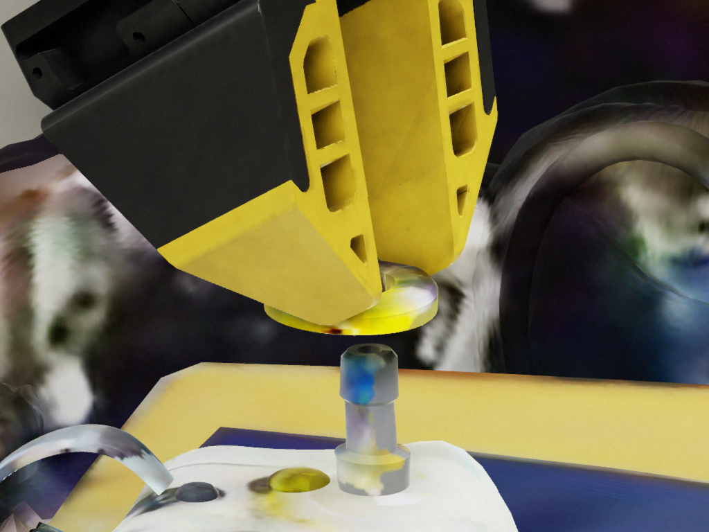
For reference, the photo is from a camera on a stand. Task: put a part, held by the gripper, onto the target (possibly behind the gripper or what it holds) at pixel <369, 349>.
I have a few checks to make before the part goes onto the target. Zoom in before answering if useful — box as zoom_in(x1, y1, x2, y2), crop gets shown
zoom_in(230, 160, 540, 470)
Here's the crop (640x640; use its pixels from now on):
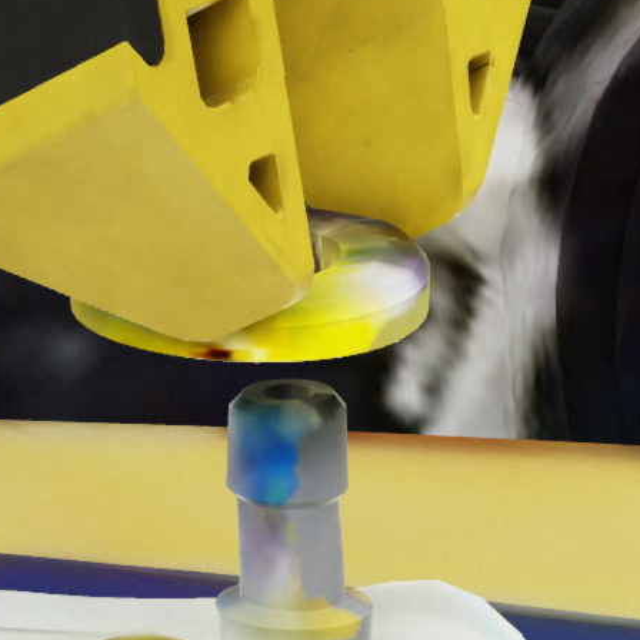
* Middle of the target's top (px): (287, 392)
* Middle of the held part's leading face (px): (253, 306)
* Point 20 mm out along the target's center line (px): (286, 201)
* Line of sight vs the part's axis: 72 deg
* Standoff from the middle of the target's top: 9.3 mm
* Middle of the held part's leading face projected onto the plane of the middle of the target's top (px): (254, 394)
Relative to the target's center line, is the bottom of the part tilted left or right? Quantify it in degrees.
Left, 1 deg
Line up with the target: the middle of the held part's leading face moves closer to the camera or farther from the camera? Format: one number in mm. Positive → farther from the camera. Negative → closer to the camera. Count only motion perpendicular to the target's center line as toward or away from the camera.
0.5
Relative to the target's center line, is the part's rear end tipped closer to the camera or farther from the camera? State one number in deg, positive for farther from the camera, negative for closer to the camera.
-1
